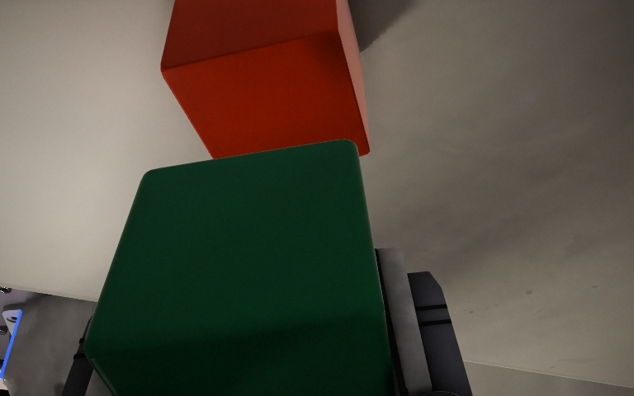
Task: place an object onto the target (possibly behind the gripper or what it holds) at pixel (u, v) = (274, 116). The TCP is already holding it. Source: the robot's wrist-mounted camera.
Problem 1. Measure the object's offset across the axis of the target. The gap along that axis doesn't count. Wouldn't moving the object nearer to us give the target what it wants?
Yes
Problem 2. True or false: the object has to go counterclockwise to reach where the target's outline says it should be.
True.
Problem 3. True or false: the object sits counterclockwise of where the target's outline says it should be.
False.
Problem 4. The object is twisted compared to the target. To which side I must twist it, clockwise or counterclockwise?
Counterclockwise
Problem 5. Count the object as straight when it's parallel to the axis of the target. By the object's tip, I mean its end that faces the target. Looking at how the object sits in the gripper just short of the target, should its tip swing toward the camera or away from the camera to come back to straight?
Its tip should swing 13.8° toward the camera.
